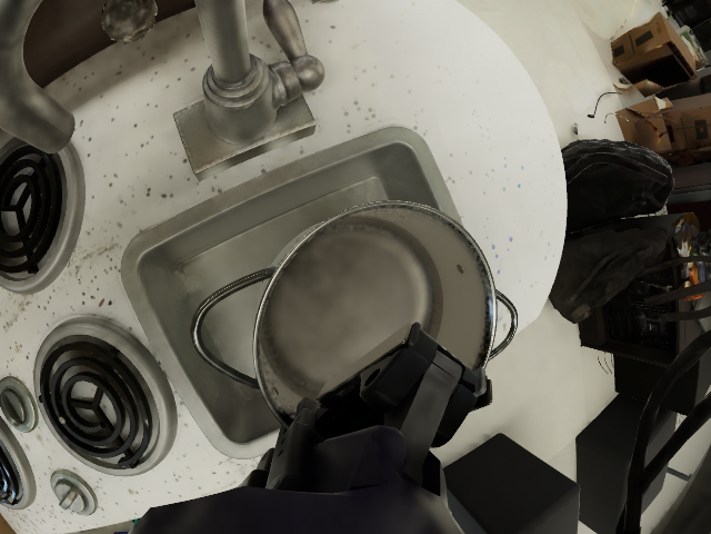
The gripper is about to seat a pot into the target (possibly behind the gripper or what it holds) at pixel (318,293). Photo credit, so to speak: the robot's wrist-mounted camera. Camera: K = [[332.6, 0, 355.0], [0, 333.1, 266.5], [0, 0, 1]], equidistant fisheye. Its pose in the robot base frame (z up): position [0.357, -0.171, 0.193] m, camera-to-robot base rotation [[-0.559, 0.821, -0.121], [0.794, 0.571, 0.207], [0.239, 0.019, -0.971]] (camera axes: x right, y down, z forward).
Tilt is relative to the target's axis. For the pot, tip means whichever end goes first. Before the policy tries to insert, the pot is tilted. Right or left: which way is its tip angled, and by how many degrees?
Left, 7 degrees
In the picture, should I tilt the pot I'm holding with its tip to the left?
No
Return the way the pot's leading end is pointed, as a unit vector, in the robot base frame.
[-0.01, -0.16, -0.99]
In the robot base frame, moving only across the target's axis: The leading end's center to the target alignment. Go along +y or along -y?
-y
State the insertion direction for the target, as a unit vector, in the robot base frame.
[0.00, 0.00, -1.00]
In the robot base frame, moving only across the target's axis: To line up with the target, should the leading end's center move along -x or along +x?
+x
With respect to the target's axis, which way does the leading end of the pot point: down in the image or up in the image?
up
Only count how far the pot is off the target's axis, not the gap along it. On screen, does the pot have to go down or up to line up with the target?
Up
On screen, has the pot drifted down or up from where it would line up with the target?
Down
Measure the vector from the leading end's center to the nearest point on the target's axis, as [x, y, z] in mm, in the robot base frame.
[2.2, -18.4, 0.0]
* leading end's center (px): (350, 311)
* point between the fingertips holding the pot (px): (310, 422)
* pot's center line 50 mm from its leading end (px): (385, 335)
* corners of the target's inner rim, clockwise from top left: (131, 260), (408, 137), (482, 317), (234, 449)
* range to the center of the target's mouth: 23.3 cm
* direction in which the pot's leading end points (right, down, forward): [-0.36, -0.11, 0.93]
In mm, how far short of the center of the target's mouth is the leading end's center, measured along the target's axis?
Hard to tell when looking along the axis: roughly 11 to 35 mm. A look from the side would settle it.
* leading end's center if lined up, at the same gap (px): (324, 298)
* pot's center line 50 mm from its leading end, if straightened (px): (374, 327)
